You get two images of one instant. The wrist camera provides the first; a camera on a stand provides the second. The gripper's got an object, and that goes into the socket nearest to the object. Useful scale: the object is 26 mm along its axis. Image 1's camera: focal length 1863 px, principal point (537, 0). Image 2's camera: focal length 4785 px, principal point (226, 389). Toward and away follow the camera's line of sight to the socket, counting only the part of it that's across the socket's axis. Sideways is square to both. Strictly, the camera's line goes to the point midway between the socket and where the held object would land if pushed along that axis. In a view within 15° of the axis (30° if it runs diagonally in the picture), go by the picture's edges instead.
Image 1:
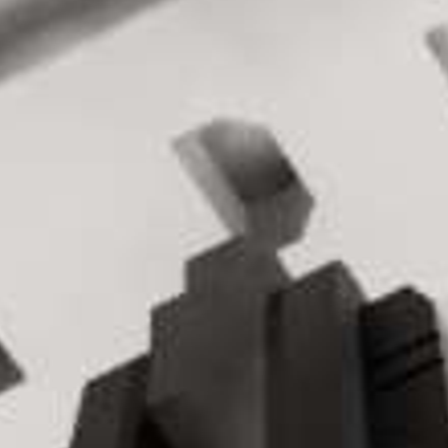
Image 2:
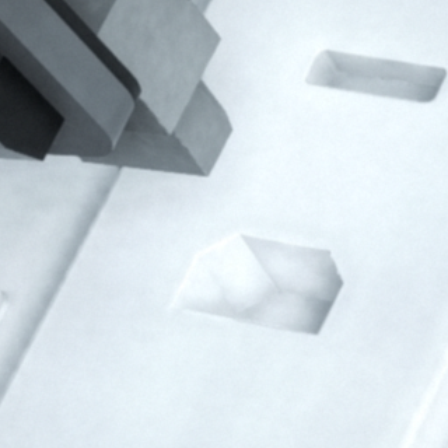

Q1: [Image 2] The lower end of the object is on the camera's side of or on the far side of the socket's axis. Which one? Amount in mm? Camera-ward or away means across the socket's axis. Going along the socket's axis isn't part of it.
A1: Far side, 2 mm

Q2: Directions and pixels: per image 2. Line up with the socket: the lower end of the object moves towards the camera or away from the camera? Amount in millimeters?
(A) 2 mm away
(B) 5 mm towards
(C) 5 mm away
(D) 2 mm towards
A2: D

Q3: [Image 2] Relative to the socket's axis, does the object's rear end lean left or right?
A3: Left

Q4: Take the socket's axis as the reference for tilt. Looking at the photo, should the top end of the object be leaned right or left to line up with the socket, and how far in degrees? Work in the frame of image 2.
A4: Right, 3°

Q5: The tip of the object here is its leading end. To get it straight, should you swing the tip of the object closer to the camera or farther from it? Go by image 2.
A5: farther

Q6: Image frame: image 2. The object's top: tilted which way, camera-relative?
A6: Away from the camera.

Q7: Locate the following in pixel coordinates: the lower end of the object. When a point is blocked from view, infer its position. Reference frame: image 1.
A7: (262, 306)

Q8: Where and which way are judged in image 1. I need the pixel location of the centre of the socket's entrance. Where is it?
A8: (249, 185)

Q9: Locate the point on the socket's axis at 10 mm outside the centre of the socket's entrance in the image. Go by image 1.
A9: (254, 236)

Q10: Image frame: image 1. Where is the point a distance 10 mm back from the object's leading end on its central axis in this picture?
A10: (264, 363)

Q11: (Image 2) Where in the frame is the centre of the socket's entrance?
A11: (262, 280)

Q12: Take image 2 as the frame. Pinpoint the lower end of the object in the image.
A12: (161, 137)

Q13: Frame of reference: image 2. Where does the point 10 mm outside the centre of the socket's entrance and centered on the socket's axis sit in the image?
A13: (225, 227)

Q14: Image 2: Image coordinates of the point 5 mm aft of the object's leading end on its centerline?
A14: (138, 108)

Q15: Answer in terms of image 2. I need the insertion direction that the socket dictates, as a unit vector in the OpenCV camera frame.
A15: [0.39, 0.54, 0.75]

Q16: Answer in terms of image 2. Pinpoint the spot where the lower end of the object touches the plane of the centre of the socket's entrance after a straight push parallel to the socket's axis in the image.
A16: (254, 272)

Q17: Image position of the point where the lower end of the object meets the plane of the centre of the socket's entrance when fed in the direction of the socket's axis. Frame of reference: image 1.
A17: (249, 172)
